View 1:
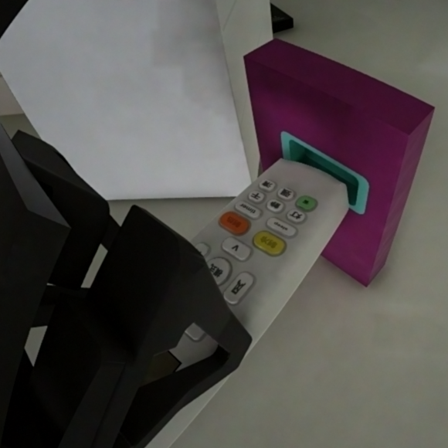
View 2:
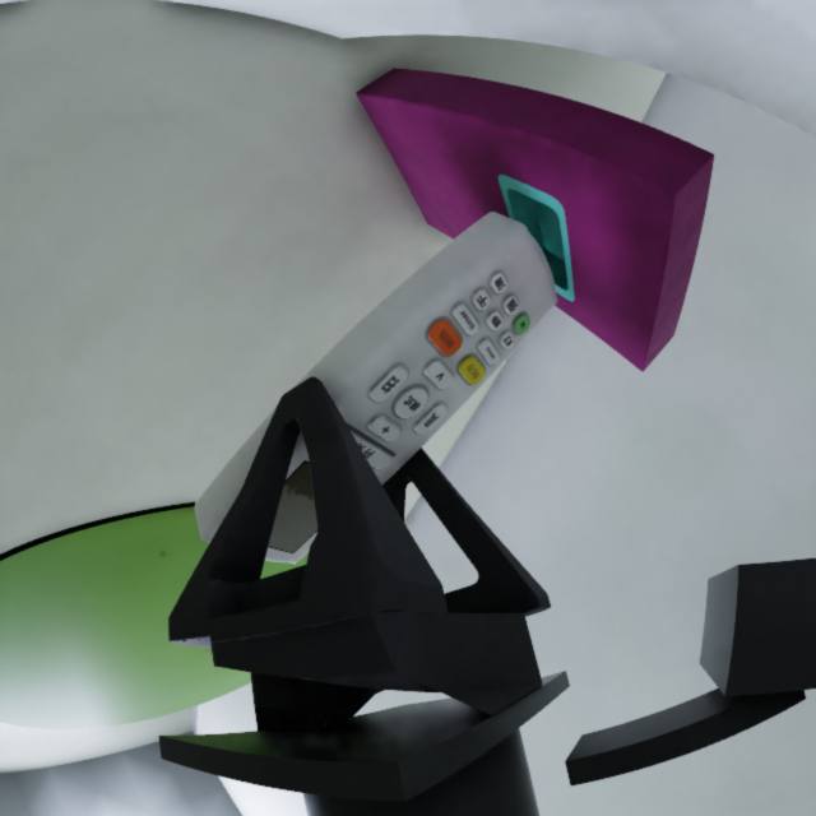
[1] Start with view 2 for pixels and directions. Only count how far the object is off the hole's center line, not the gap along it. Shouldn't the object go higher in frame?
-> Yes
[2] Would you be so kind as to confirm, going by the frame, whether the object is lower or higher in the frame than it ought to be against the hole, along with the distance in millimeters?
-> Lower, 1 mm
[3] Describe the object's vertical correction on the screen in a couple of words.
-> Move it up
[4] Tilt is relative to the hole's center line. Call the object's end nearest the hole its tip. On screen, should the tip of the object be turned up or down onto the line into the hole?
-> down
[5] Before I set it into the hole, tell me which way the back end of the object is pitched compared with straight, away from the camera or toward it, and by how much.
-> Away from the camera by 4°
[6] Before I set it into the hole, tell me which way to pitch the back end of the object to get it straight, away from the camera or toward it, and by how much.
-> Toward the camera by 4°
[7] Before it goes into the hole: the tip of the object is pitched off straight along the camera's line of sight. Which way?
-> Toward the lens
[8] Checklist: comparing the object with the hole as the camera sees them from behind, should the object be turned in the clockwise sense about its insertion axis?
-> Yes
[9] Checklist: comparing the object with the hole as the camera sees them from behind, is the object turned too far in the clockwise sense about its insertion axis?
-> No
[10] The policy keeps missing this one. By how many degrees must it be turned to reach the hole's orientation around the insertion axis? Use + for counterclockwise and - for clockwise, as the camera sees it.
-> -9°
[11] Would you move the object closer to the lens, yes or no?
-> Yes
